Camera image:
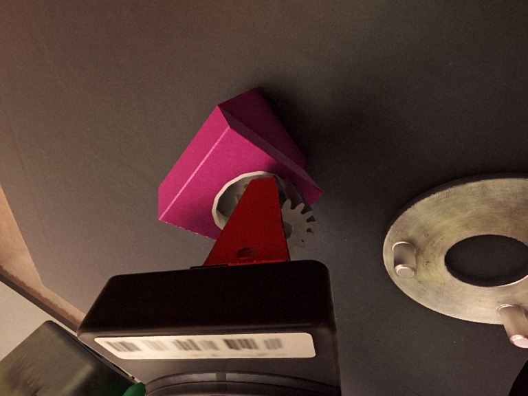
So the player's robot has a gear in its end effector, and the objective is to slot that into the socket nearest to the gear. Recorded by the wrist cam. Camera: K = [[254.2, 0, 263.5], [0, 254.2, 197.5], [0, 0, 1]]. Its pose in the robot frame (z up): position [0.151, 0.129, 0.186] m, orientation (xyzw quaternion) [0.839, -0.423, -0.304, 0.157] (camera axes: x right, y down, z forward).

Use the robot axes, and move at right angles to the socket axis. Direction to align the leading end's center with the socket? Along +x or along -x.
-x
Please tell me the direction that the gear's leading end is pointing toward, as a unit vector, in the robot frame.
[-0.29, 0.52, -0.80]
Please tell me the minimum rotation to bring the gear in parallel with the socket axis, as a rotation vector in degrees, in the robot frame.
[4, 0, -2]
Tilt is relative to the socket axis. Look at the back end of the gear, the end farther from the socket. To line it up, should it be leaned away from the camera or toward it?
Away
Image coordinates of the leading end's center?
(266, 205)
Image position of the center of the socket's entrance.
(253, 206)
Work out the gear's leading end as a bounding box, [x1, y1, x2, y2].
[232, 174, 299, 232]
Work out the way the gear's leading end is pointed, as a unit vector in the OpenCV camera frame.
[-0.25, -0.54, 0.80]
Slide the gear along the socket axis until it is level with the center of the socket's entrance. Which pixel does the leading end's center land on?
(264, 201)
